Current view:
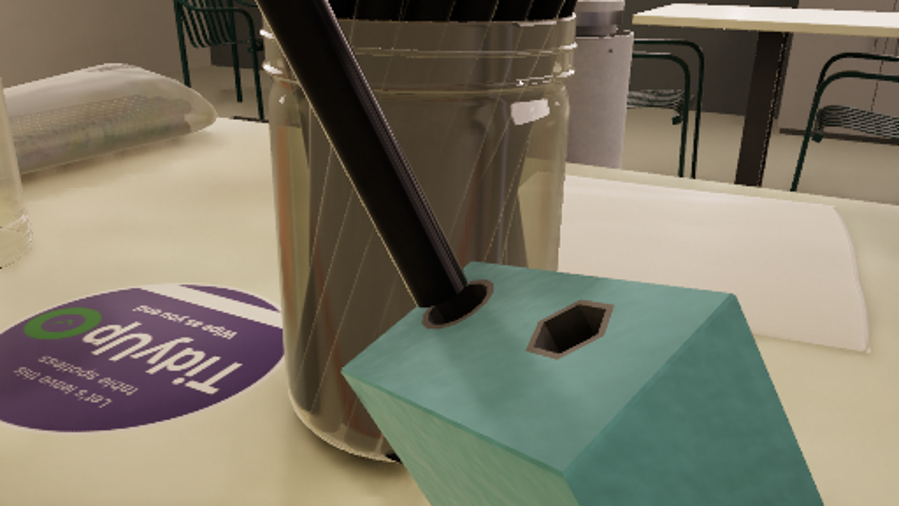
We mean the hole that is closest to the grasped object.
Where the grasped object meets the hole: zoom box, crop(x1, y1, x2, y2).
crop(270, 130, 520, 380)
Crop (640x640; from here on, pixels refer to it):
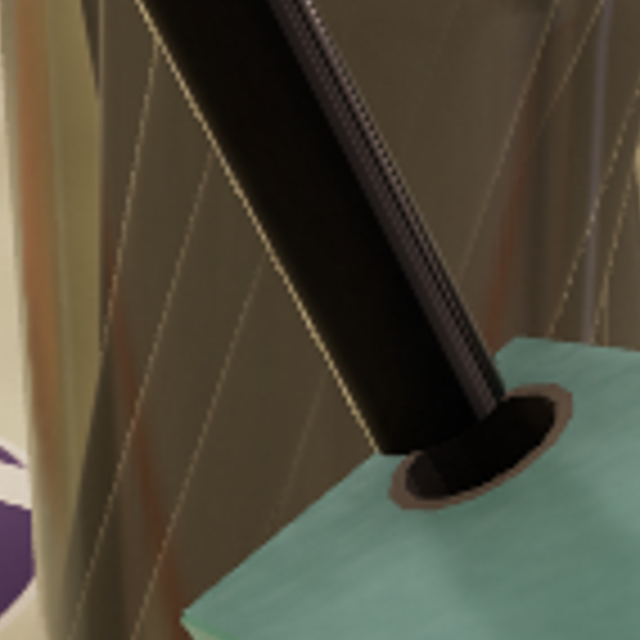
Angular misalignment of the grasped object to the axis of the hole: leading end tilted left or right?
left
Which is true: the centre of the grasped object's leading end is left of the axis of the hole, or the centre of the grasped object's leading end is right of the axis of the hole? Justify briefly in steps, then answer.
Leading end at [440, 416], hole at [480, 445]
Gap along the axis ≈ 3.2 mm
Pushed straight in, it lands at [459, 449]
Its miss has a component of 19.8 px left
Scale that way ≈ 12.64 px/mm
Offset = 19.8 / 12.64 = 1.6 mm
Final answer: left
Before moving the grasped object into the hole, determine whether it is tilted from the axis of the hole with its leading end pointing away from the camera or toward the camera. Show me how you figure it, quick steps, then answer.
If it were straight, the grasped object would be seen about 68° from end-on
It's seen about 71° from end-on
Its back end leans 71 - 68 = 3° away from the camera, so its leading end points toward the camera
Final answer: toward
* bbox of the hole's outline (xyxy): [405, 394, 556, 498]
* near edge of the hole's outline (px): [499, 477]
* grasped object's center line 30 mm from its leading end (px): [265, 77]
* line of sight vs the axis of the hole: 66°
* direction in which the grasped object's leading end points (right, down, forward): [0.43, 0.86, 0.29]
